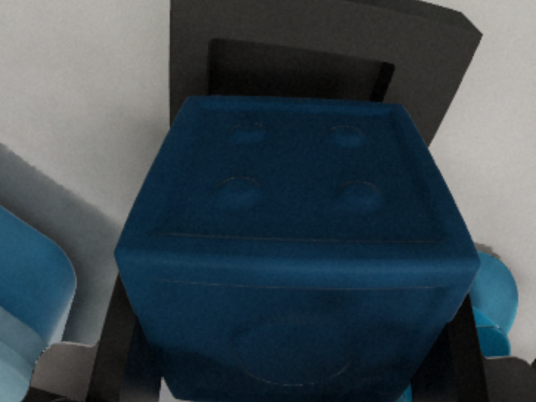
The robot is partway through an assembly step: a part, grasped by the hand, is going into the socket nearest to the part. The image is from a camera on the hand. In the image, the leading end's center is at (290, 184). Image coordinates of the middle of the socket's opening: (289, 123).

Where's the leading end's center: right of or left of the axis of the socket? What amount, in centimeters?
0.06 cm left

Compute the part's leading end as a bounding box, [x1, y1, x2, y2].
[184, 92, 405, 252]

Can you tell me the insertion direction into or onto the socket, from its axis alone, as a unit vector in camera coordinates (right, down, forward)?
[-0.02, -0.71, 0.71]

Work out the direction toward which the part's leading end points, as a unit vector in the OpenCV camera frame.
[0.02, -0.58, 0.81]

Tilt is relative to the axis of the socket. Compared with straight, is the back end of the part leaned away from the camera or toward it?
Toward the camera

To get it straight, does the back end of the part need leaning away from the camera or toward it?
Away from the camera

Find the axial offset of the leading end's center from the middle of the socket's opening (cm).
2.70

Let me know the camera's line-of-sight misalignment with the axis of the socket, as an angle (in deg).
38

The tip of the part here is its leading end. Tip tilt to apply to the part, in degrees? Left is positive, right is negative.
+2°

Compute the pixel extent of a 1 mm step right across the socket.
3.0

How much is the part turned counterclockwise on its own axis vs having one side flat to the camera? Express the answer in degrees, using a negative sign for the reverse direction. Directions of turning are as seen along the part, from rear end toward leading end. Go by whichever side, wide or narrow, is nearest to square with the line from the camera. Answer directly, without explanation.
-3

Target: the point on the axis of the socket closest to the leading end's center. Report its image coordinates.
(292, 183)

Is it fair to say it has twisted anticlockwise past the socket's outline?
Yes

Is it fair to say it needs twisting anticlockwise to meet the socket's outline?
No

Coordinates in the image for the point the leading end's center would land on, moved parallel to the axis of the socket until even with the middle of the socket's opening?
(287, 124)

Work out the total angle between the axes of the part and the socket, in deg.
10
